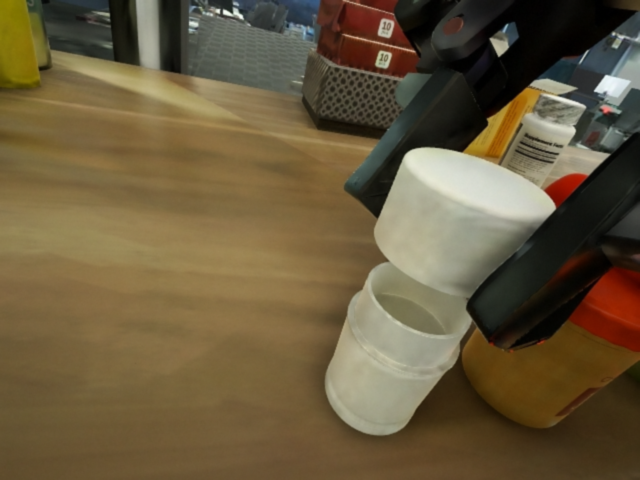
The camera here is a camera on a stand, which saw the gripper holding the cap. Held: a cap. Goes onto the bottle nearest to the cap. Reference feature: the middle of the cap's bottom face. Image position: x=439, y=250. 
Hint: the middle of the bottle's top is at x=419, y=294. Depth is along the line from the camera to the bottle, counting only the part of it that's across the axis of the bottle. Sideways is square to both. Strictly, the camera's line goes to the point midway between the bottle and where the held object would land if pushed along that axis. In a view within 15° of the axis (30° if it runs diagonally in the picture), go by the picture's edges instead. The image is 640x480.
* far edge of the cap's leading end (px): x=453, y=225
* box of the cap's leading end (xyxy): [373, 213, 508, 299]
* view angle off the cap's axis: 62 deg
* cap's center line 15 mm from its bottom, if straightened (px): x=467, y=195
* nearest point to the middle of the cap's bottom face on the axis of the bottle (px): x=445, y=245
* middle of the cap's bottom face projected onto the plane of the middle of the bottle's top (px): x=414, y=299

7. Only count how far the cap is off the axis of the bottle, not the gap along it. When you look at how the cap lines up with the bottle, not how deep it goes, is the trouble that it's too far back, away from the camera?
No

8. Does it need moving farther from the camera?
Yes.
